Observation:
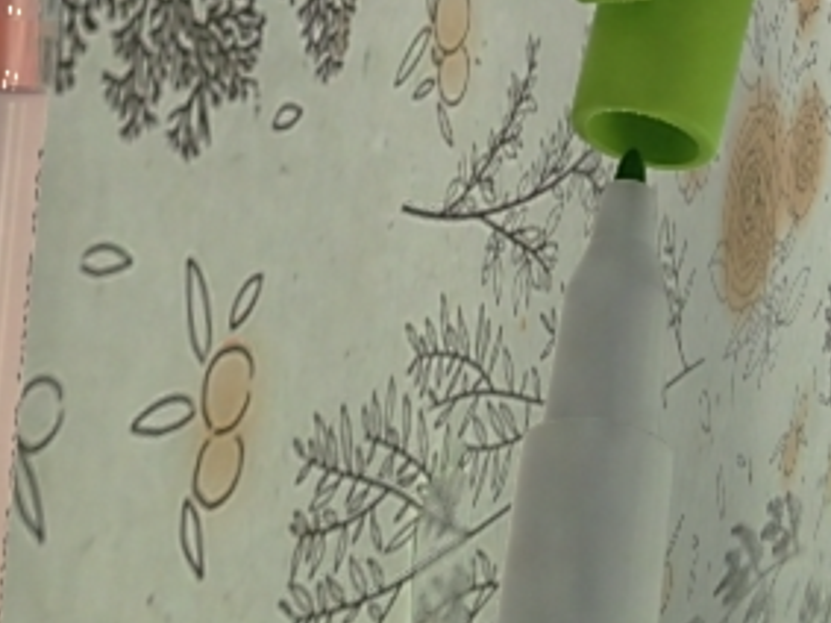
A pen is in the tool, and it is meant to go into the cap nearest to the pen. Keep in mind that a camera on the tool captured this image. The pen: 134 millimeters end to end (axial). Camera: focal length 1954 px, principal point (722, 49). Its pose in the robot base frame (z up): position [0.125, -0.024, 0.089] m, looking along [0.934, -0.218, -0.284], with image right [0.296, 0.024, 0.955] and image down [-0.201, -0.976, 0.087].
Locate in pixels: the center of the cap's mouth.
(642, 137)
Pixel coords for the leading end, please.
(634, 148)
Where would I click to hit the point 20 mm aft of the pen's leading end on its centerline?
(603, 399)
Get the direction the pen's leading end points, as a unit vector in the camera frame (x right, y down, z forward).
[0.08, -0.82, 0.57]
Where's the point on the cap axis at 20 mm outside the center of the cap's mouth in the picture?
(577, 401)
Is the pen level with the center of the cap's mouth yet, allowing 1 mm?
Yes
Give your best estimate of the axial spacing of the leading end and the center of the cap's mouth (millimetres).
0
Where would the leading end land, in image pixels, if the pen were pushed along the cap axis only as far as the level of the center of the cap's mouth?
(635, 143)
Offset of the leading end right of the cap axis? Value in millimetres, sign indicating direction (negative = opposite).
0
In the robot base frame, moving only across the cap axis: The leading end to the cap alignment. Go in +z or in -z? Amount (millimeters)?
1 mm +z
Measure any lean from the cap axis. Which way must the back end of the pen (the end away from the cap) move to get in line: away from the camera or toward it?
Away from the camera
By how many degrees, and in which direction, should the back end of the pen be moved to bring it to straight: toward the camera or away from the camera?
10°, away from the camera
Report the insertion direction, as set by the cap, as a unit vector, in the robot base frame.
[0.63, 0.77, 0.00]
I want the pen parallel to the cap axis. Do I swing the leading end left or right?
Right
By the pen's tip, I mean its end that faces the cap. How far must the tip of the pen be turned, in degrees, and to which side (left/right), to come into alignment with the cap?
6 degrees, right
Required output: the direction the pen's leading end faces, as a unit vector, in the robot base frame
[0.72, 0.68, -0.16]
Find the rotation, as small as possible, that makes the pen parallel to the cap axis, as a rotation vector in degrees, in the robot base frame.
[7, -6, 7]
